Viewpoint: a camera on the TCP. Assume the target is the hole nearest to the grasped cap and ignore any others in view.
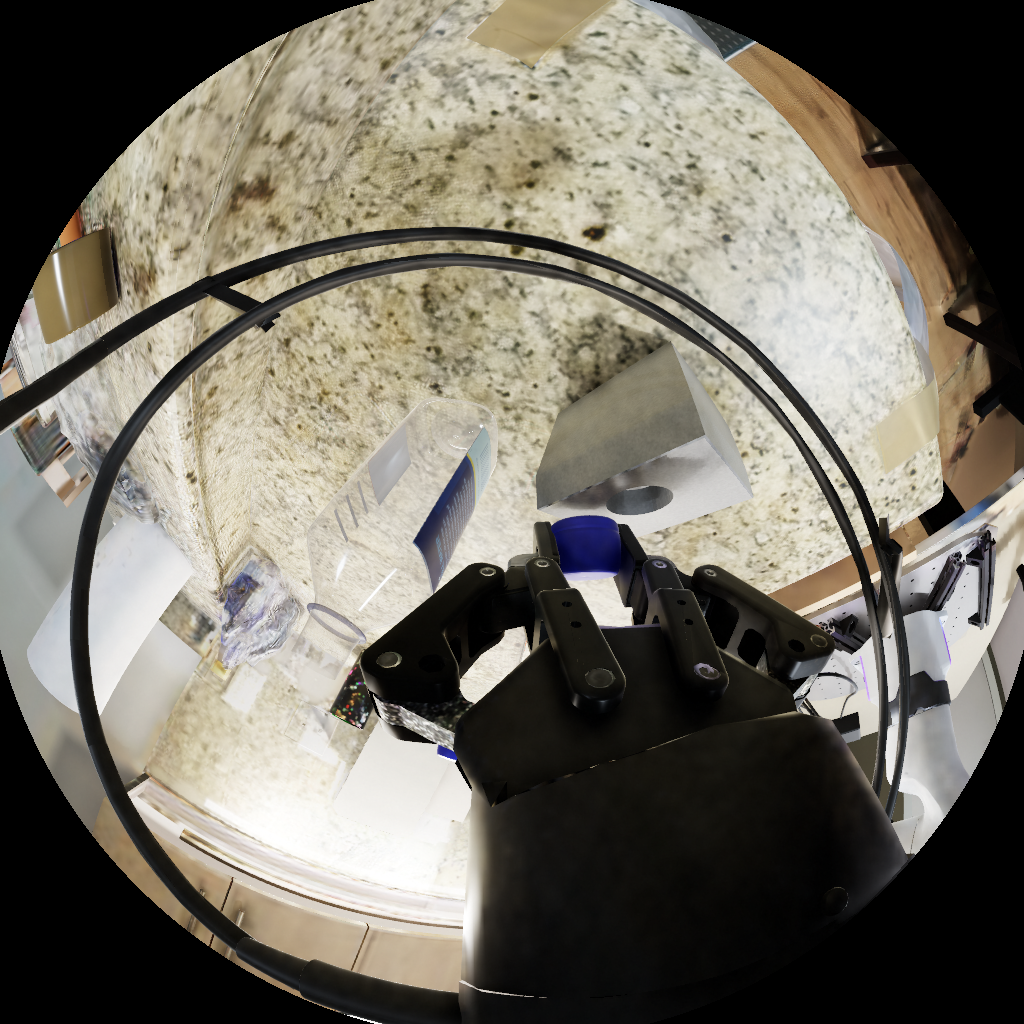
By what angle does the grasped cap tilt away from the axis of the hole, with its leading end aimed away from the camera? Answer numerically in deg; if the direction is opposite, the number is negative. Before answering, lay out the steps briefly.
If it were straight, the grasped cap would be seen about 69° from end-on
It's seen about 74° from end-on
Its tail end leans 74 - 69 = 5° away from the camera, so its leading end points toward the camera
So: -5
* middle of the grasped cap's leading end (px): [583, 524]
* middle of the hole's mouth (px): [640, 501]
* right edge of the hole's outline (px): [673, 497]
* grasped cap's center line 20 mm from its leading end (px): [586, 569]
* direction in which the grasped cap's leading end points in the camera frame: [-0.01, -0.95, 0.32]
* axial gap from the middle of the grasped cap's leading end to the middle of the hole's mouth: 9.9 mm
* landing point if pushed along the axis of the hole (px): [581, 503]
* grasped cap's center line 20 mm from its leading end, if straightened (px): [587, 568]
